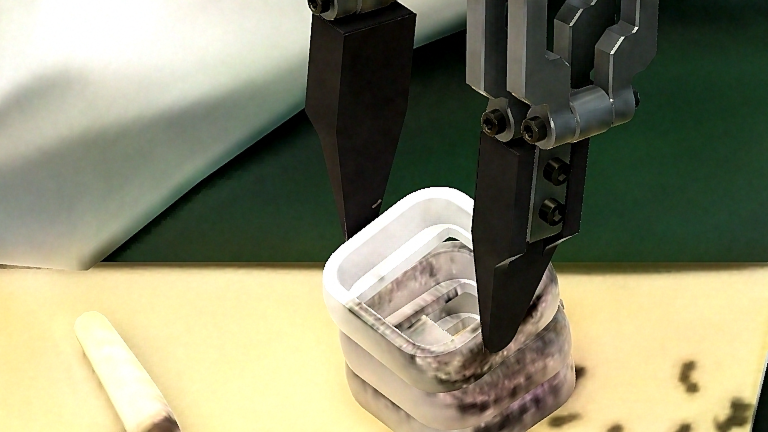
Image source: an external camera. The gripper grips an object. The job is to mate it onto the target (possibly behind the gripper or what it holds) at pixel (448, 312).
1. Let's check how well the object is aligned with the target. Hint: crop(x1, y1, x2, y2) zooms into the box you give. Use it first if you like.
crop(220, 42, 610, 432)
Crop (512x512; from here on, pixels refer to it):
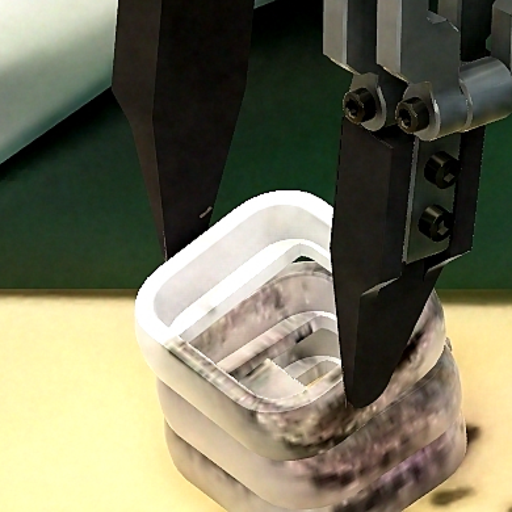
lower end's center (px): (295,342)
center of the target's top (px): (300,355)
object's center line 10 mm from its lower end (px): (281,304)
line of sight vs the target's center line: 51°
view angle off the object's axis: 44°
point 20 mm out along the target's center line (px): (278,268)
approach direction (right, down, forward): [0.20, 0.77, 0.60]
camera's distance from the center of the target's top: 65.7 cm
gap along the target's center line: 3.9 mm
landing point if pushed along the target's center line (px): (299,358)

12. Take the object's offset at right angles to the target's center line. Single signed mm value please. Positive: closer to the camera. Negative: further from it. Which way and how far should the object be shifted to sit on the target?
-0.8

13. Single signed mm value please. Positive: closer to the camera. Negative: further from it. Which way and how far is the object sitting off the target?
0.8

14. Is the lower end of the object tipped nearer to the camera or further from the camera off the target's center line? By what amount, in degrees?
further, 7°

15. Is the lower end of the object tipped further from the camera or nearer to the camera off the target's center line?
further

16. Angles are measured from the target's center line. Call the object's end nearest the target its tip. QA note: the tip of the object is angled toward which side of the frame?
Right

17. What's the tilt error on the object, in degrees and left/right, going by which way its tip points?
4° right
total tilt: 8°
